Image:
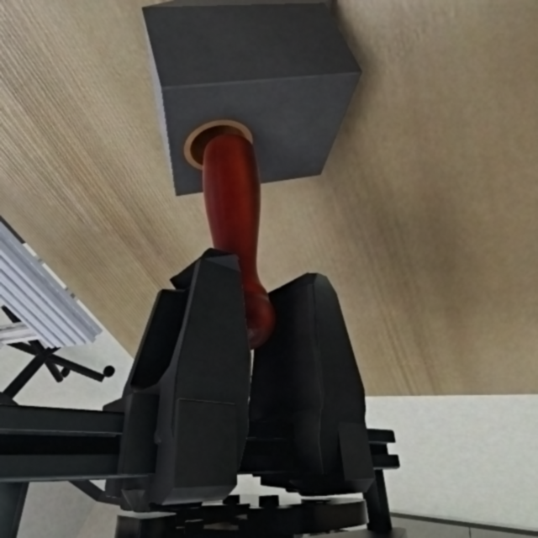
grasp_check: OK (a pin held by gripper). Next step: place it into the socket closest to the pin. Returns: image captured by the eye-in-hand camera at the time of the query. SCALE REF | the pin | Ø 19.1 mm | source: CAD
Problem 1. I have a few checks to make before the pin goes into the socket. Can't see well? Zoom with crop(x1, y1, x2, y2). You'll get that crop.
crop(140, 50, 360, 270)
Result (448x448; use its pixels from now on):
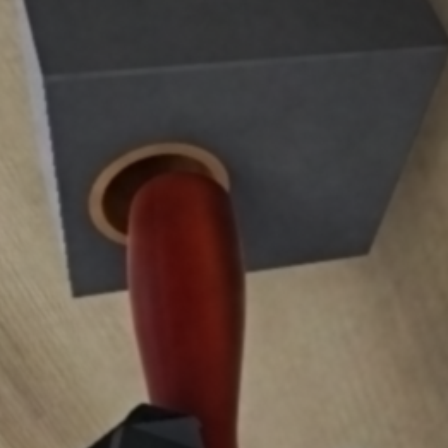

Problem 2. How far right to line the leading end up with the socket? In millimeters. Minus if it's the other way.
-3.1

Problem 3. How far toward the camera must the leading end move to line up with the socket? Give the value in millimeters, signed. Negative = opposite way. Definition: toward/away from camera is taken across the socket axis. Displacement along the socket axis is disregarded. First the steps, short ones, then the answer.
Leading end at [182, 211], socket at [160, 199]
Gap along the axis ≈ 7.1 mm
Pushed straight in, it lands at [172, 180]
Its miss has a component of 14.2 px toward the camera
Scale that way ≈ 3.98 px/mm
Offset = 14.2 / 3.98 = 3.6 mm
=> -3.6

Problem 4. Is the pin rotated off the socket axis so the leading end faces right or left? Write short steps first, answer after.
Leading end at [182, 211]
30 mm back along its center line: [191, 347]
If it were straight, that would be at [228, 355]
The difference has a component of 32.4 px left
At about 6.44 px/mm, that's 32.4 / 6.44 = 5.0 mm
Its tail end leans asin(5.0 / 30) = 10° that way, so its leading end points right
=> right

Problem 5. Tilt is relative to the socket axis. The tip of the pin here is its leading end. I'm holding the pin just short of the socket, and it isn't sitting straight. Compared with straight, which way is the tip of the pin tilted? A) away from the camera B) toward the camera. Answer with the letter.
A

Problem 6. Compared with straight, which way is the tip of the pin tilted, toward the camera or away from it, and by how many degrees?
Away from the camera, 9°

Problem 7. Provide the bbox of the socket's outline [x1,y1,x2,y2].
[101, 153, 216, 239]

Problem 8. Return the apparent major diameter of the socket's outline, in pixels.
118 px

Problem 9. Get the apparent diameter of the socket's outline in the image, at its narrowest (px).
83 px

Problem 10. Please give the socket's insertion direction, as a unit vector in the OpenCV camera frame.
[-0.28, -0.88, 0.38]

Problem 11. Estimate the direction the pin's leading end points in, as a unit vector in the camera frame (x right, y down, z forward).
[-0.10, -0.85, 0.52]
